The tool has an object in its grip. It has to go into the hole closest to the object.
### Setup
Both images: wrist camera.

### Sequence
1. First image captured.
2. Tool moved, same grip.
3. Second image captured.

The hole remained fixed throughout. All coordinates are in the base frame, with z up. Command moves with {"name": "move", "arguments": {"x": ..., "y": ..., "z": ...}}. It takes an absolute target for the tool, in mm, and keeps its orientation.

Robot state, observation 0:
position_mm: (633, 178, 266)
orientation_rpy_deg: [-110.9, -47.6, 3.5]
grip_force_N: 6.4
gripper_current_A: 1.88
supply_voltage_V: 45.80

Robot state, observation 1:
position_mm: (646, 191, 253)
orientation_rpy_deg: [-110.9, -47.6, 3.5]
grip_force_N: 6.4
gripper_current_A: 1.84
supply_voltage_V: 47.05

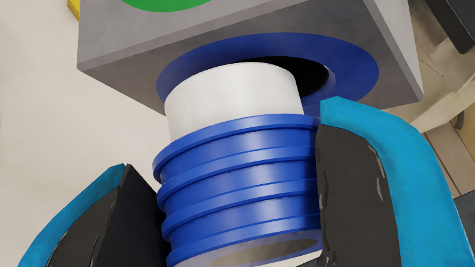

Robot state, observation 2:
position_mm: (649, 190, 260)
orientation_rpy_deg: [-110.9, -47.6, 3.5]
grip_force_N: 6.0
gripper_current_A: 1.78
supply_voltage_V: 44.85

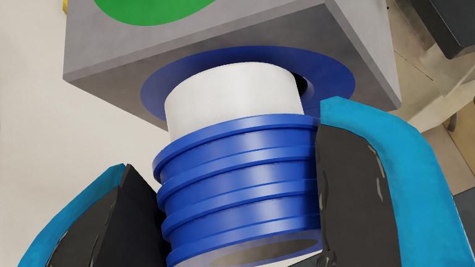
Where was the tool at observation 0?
(633, 178, 266)
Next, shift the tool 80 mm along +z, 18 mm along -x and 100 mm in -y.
{"name": "move", "arguments": {"x": 631, "y": 90, "z": 340}}
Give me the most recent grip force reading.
6.0 N
